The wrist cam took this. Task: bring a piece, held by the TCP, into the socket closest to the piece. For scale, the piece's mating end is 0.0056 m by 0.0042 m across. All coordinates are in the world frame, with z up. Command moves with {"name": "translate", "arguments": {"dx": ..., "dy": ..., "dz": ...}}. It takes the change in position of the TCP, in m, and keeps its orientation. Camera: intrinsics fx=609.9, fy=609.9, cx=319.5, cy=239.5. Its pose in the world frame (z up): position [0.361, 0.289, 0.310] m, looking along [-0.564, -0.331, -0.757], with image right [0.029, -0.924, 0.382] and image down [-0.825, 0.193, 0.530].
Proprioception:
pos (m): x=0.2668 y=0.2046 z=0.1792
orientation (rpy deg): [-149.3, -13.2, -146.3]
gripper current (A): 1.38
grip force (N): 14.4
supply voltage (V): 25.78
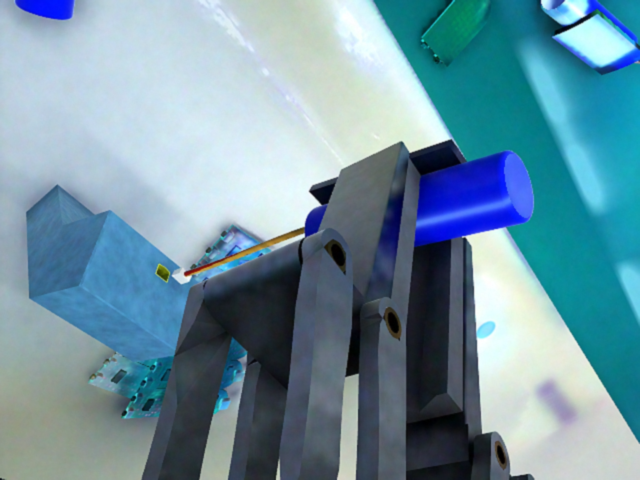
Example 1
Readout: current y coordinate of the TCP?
0.2046
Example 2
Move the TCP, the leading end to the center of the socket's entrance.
{"name": "translate", "arguments": {"dx": 0.0006, "dy": 0.0052, "dz": -0.0040}}
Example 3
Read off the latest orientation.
[-149.3, -13.2, -146.3]
